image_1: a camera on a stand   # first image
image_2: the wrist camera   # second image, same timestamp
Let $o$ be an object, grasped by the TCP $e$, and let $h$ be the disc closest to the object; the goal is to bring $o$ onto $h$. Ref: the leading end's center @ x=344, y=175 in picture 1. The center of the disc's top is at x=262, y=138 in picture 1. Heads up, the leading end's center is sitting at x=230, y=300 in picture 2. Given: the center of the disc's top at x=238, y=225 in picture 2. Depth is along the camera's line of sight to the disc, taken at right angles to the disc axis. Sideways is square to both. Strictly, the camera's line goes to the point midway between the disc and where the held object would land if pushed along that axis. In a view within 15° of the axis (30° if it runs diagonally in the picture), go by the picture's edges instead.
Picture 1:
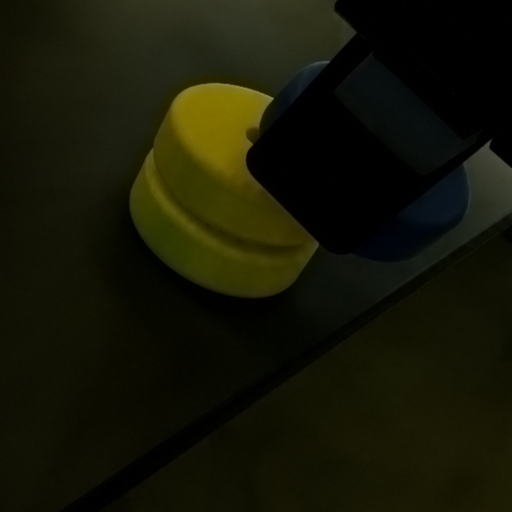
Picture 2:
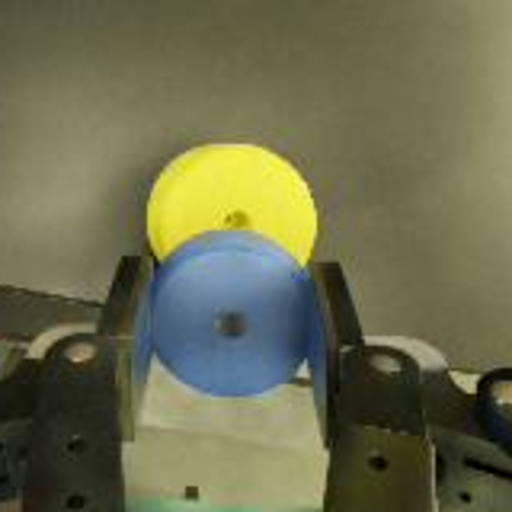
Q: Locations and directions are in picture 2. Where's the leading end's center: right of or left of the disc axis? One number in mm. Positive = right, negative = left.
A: -2.2
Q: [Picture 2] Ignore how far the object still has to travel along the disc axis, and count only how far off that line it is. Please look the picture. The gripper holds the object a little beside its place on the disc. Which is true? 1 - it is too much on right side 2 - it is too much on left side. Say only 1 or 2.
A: 2
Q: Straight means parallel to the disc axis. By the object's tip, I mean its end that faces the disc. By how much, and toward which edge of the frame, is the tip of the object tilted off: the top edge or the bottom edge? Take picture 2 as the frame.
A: 12° toward the top edge
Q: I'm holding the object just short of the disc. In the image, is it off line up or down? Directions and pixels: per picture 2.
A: down
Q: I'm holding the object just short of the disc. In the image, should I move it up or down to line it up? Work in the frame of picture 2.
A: up
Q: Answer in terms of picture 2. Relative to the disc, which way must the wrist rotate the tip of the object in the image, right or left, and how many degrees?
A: Left, 6 degrees
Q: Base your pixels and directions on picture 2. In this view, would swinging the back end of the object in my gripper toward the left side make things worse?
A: Yes
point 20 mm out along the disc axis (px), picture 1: x=312, y=51
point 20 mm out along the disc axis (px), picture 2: x=249, y=243
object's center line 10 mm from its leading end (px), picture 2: x=230, y=322
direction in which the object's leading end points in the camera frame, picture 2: [0.09, -0.25, 0.96]
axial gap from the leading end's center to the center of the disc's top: 4.3 mm
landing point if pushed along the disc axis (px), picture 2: x=228, y=295
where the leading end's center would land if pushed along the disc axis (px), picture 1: x=332, y=193
